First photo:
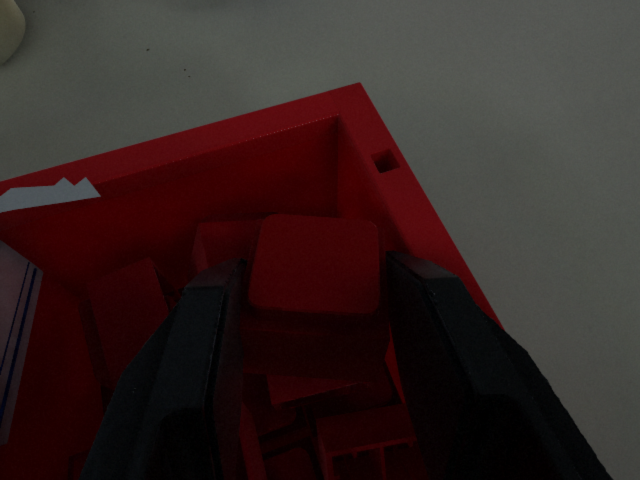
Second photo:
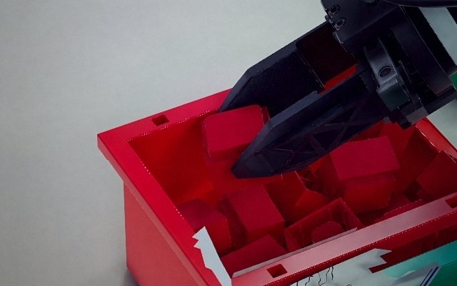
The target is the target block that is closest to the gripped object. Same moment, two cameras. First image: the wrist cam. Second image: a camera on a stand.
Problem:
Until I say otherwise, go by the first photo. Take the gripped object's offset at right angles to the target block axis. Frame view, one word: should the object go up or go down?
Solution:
down
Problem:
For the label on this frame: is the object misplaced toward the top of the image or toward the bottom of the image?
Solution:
Top
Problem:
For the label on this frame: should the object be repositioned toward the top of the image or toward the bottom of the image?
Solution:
Bottom
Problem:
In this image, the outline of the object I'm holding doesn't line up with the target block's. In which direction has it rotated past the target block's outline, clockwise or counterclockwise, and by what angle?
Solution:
Clockwise, 17°.
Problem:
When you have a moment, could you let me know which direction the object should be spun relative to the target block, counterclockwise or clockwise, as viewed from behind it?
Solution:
Counterclockwise
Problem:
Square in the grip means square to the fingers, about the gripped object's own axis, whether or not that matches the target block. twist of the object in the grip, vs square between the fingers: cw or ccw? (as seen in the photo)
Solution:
cw
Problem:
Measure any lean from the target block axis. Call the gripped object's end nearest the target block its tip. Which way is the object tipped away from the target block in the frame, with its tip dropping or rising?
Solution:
dropping
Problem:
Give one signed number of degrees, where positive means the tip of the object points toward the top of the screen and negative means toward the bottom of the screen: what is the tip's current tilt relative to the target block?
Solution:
-14
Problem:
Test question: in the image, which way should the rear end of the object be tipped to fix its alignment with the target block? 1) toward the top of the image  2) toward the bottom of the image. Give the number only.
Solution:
2
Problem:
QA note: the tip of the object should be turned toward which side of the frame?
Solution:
Right
